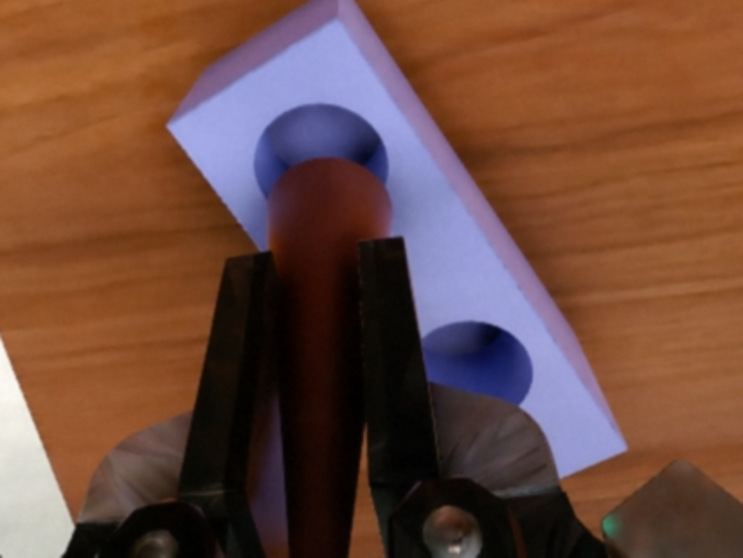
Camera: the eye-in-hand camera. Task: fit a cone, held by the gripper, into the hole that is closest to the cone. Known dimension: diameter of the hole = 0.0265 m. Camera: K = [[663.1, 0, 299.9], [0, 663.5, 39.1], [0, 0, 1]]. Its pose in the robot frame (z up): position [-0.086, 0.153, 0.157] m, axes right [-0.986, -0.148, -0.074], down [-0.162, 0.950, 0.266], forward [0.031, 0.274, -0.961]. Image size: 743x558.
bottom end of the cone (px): [329, 215]
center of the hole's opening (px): [320, 166]
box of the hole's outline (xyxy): [253, 103, 388, 226]
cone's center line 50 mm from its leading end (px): [321, 431]
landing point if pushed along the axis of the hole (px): [329, 207]
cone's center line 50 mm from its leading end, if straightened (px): [316, 426]
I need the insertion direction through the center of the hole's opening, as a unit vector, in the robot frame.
[0.00, 0.00, -1.00]
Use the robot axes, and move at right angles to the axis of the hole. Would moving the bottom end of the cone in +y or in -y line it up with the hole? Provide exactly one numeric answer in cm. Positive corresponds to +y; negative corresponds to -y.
-0.85
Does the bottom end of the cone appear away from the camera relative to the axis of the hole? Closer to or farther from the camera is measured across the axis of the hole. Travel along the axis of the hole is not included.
yes
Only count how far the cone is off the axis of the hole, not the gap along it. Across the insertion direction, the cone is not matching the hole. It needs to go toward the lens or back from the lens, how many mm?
Toward the lens, 8.8 mm.
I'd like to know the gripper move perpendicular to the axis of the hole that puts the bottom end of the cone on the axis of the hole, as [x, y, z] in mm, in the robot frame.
[3.2, -8.5, 0.0]
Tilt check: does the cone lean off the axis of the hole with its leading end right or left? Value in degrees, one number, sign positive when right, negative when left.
-1
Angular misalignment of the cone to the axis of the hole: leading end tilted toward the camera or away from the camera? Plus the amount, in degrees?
toward, 1°
